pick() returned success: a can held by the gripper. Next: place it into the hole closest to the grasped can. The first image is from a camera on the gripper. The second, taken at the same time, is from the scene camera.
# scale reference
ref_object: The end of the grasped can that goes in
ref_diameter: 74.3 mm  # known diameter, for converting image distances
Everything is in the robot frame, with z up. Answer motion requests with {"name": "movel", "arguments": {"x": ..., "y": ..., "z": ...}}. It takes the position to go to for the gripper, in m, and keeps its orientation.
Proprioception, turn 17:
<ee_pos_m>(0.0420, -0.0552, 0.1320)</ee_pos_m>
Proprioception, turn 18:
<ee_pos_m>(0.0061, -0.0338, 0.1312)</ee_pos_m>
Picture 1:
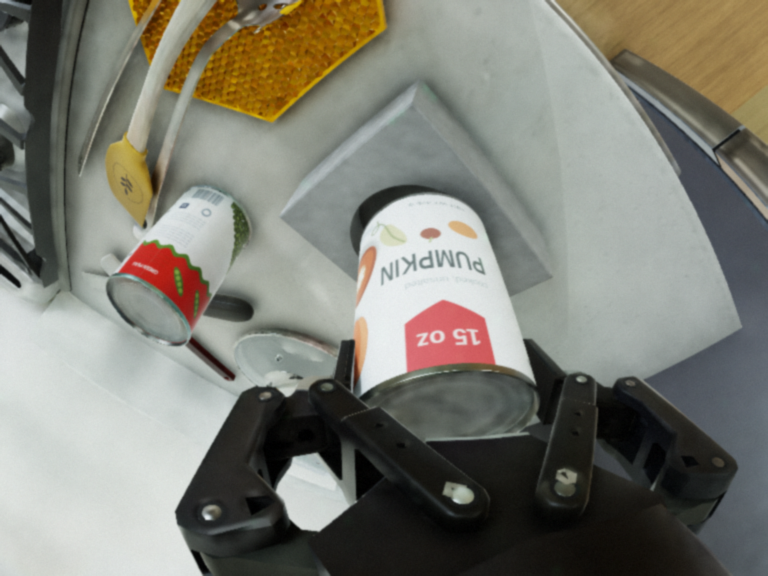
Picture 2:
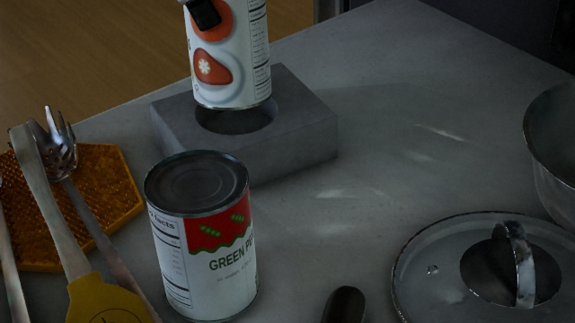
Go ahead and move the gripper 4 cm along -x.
{"name": "movel", "arguments": {"x": -0.0339, "y": -0.0338, "z": 0.1312}}
